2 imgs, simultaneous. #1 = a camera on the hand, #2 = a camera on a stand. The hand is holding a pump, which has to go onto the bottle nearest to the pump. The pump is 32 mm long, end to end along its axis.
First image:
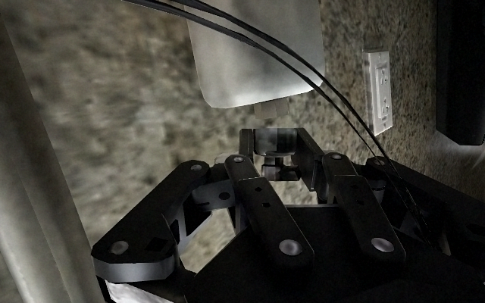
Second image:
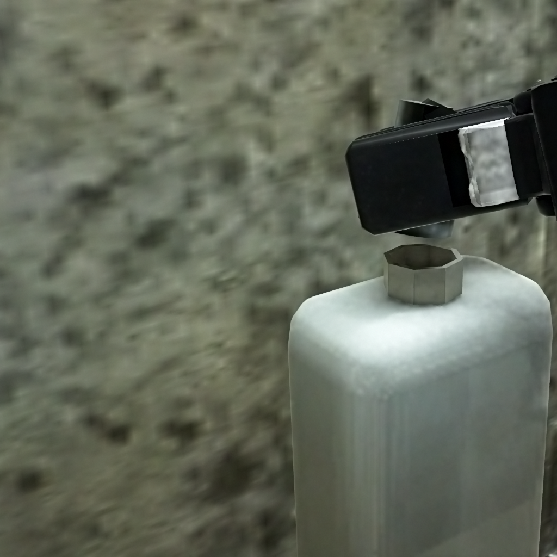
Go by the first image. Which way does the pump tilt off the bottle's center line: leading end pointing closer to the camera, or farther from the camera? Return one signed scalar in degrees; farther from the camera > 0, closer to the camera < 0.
9
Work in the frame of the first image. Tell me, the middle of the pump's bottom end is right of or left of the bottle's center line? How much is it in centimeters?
0.0 cm
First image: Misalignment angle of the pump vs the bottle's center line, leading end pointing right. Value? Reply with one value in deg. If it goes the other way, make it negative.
10
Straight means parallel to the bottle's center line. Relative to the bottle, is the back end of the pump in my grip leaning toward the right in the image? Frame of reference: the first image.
No
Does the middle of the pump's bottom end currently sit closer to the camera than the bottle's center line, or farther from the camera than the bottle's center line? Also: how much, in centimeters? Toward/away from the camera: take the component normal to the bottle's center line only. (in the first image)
Farther, 0.5 cm
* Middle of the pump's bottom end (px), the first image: (274, 127)
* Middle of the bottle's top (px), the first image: (273, 115)
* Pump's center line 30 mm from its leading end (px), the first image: (273, 178)
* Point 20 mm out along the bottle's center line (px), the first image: (277, 150)
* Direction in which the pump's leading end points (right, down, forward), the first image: [0.03, -1.00, -0.08]
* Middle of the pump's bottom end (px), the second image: (404, 227)
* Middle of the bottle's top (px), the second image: (422, 256)
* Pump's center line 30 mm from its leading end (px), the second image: (425, 104)
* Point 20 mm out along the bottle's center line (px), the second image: (423, 177)
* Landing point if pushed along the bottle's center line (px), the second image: (404, 256)
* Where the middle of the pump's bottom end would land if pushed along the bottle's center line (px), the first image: (273, 115)
